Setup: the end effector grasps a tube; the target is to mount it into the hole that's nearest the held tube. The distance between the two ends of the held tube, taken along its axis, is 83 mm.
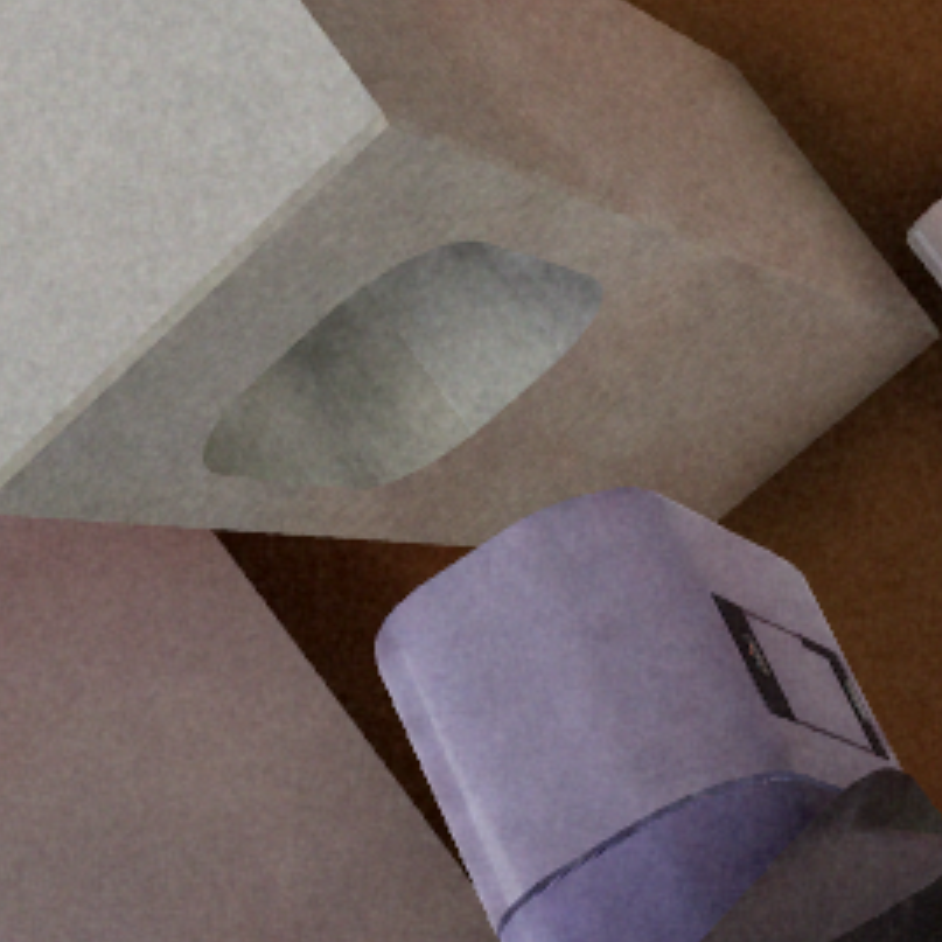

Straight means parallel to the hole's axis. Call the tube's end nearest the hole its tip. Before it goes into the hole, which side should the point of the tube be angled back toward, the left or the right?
It should be angled back toward the left.
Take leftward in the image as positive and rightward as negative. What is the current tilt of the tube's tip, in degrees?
-9.8°
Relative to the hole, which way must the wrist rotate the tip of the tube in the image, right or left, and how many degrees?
Left, 9.8 degrees
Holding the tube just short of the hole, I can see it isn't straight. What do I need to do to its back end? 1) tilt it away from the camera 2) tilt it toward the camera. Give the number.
1
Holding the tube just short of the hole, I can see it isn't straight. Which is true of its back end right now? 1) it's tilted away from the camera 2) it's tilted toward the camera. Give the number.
2
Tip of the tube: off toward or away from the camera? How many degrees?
Away, 10.2°
